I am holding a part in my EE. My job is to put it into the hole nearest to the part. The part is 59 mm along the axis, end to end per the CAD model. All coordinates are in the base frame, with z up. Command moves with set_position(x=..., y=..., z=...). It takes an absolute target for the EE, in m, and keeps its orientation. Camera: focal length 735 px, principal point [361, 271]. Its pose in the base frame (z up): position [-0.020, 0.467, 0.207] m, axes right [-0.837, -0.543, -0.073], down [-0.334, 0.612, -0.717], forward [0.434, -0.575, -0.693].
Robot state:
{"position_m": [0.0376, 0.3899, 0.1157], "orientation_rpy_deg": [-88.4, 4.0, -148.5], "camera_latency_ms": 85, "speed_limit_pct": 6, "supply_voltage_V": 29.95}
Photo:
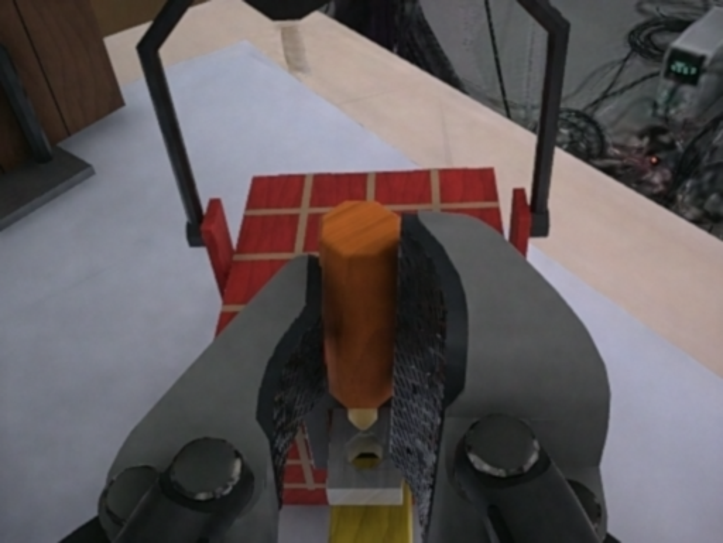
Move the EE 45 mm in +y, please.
set_position(x=0.0376, y=0.4349, z=0.1157)
